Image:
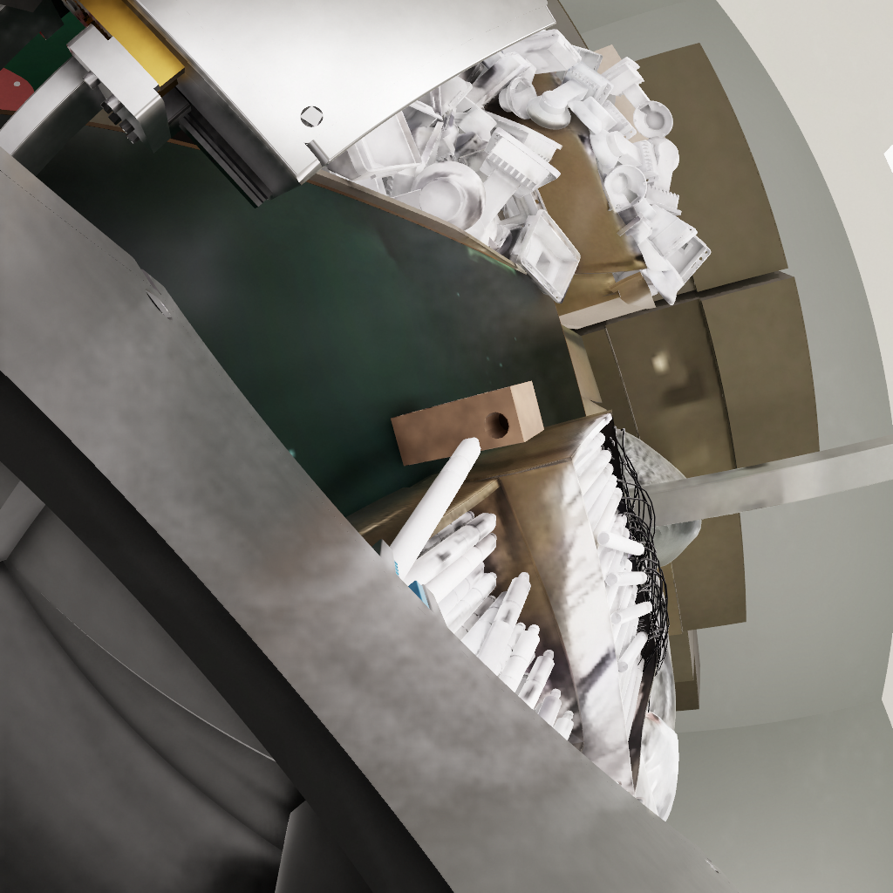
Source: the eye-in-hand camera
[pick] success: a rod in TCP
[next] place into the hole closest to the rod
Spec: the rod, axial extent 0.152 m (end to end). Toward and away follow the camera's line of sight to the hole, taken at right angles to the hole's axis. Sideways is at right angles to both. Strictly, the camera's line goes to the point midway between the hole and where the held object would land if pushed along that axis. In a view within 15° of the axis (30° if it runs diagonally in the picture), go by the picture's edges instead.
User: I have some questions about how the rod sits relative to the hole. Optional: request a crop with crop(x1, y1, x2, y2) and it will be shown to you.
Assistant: crop(420, 380, 530, 490)
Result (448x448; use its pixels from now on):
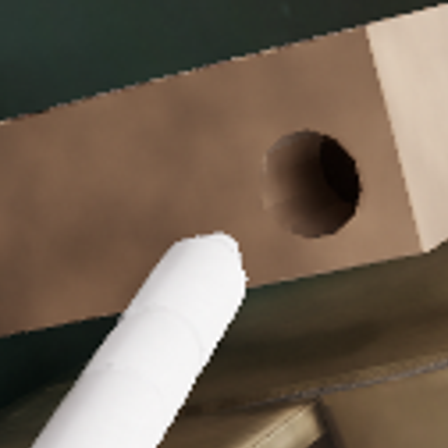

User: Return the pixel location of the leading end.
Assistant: (219, 251)

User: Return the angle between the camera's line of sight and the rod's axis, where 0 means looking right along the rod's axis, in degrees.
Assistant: 30 degrees

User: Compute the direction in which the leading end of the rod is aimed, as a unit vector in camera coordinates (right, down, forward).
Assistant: [0.32, -0.43, 0.85]

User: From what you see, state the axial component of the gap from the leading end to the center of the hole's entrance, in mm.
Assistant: 24.4 mm

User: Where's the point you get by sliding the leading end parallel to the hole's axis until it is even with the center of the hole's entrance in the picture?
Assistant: (289, 217)

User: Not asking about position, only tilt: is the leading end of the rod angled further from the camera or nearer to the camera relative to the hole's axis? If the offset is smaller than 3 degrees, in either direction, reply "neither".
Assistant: neither

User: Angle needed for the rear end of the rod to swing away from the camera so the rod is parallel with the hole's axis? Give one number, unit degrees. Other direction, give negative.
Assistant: 1

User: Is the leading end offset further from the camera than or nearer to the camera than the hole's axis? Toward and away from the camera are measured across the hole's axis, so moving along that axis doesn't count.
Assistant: Further

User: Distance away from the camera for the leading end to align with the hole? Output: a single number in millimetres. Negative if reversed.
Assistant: -5.0

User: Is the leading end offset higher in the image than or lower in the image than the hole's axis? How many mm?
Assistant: Lower, 3.1 mm

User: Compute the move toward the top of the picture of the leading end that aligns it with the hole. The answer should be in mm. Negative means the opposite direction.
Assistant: 3.1

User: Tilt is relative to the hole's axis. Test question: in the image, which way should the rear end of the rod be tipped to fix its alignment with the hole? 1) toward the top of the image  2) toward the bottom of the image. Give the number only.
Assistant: 1
